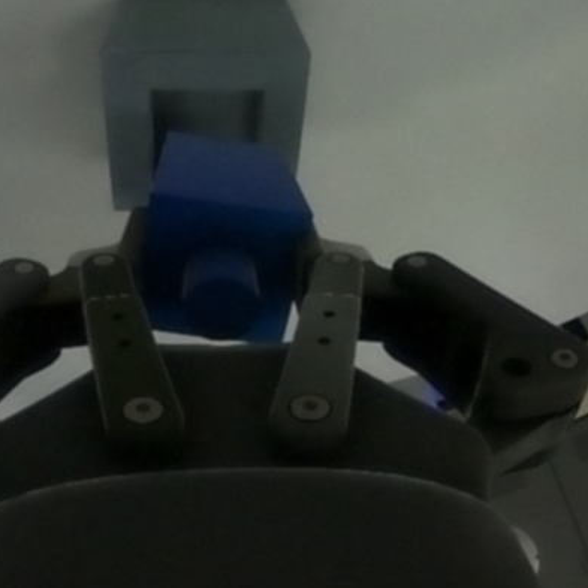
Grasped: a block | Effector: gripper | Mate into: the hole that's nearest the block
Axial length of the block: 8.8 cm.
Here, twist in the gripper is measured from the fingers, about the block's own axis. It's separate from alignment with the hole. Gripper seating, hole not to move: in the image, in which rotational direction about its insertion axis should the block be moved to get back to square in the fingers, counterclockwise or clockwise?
Counterclockwise
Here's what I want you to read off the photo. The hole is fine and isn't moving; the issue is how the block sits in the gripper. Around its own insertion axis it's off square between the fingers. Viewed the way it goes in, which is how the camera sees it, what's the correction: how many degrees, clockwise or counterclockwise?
9 degrees counterclockwise
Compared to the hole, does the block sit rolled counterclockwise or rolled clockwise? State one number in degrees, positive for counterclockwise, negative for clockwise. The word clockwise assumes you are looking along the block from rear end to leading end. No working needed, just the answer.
-8
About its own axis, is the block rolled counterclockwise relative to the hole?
no
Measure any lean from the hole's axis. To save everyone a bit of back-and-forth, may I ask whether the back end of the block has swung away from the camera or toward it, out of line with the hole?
Toward
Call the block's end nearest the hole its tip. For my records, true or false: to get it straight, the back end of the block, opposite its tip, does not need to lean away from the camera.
False
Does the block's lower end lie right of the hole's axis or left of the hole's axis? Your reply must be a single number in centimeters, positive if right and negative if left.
+0.3
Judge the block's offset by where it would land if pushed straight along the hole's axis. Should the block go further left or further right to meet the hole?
left
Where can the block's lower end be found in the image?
x=216, y=192
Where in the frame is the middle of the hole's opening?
x=205, y=138
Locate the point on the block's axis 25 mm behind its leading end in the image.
x=217, y=216
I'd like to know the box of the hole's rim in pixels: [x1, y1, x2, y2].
[147, 89, 265, 181]
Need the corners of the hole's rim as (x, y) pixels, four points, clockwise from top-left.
x=147, y=89, x=265, y=89, x=257, y=181, x=151, y=181
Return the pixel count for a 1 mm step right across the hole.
2.2
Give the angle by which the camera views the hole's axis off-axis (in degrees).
34
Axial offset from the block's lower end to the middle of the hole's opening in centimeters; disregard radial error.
3.9 cm
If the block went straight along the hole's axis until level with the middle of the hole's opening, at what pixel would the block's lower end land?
x=213, y=137
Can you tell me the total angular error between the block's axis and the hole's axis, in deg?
20
